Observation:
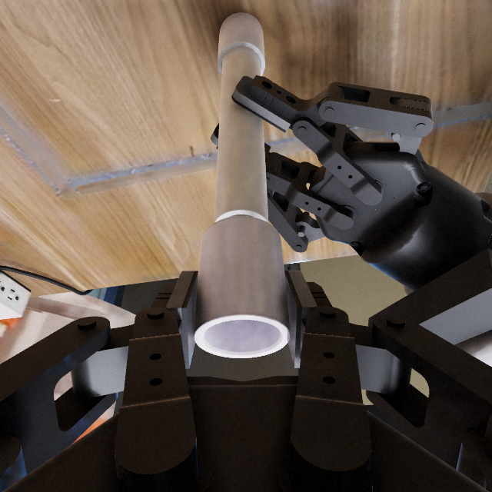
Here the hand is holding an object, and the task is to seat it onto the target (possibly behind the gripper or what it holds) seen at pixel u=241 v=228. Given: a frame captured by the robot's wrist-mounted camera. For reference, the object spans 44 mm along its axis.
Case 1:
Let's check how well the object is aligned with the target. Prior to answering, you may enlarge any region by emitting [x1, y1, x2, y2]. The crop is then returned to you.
[100, 150, 390, 440]
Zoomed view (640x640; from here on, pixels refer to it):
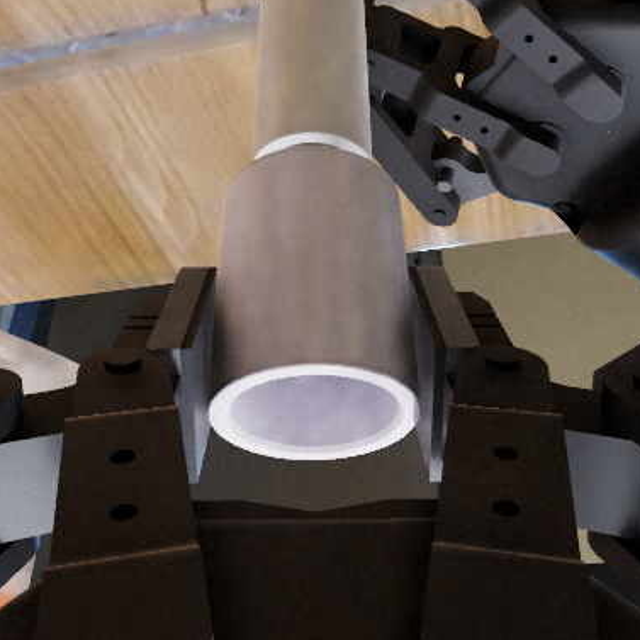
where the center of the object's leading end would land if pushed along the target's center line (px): (311, 124)
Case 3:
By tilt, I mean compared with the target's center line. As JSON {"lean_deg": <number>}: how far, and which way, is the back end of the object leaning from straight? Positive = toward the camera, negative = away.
{"lean_deg": 3}
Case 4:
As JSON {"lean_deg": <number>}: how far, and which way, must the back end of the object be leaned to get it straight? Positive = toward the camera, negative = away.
{"lean_deg": -3}
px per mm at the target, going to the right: 4.5
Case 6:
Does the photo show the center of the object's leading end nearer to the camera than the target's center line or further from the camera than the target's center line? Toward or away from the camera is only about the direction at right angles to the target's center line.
nearer
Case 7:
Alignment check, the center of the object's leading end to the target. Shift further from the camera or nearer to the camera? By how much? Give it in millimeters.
further, 16.4 mm
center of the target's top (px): (311, 173)
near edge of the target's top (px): (311, 133)
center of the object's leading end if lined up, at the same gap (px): (311, 252)
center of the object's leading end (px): (311, 205)
